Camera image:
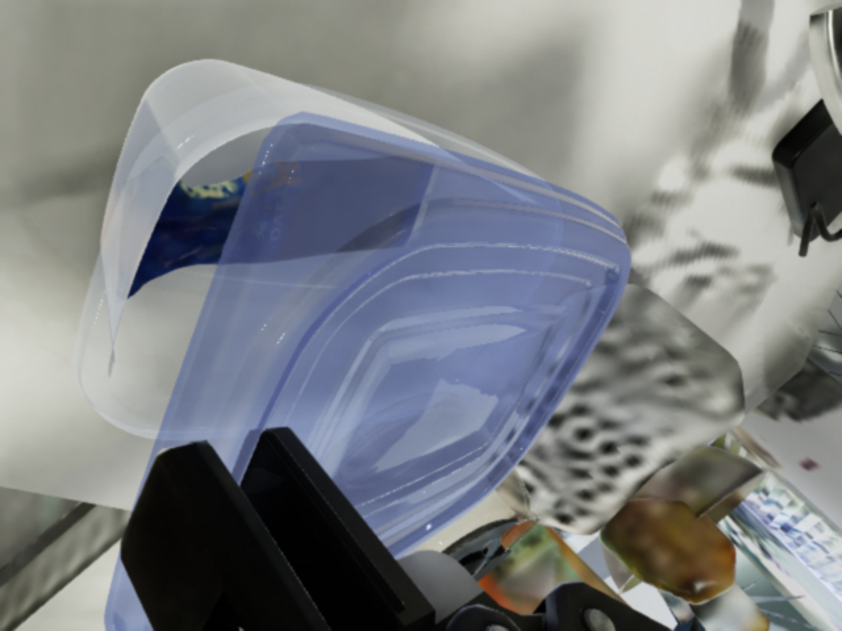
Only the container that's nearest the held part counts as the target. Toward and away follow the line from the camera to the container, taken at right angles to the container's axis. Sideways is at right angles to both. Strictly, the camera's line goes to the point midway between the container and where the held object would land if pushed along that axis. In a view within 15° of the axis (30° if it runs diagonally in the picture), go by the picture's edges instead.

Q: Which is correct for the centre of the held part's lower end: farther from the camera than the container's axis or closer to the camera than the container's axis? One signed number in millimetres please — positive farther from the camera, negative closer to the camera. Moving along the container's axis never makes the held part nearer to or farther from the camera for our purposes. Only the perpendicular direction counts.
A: -6.9

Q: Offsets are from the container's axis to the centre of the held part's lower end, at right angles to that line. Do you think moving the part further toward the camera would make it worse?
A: Yes

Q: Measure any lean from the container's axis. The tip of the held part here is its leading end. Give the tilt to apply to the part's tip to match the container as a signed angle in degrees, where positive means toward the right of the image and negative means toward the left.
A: +13°

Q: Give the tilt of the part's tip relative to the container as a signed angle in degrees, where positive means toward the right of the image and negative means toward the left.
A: -13°

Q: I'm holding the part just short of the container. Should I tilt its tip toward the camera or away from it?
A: Away from the camera.

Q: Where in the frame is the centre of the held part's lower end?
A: (442,402)

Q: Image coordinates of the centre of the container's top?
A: (370,310)

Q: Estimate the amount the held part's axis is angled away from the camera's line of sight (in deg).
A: 68

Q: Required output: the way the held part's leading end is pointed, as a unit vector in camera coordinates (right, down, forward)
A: [-0.70, -0.53, 0.48]

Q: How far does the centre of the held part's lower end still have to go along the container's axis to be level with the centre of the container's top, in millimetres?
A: 44.5 mm

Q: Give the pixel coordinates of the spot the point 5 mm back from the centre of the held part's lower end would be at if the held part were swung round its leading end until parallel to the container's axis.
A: (452,416)

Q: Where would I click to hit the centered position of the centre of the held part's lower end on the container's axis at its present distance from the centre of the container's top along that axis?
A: (446,413)

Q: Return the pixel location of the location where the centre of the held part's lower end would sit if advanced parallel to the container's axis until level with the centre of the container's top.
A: (364,297)
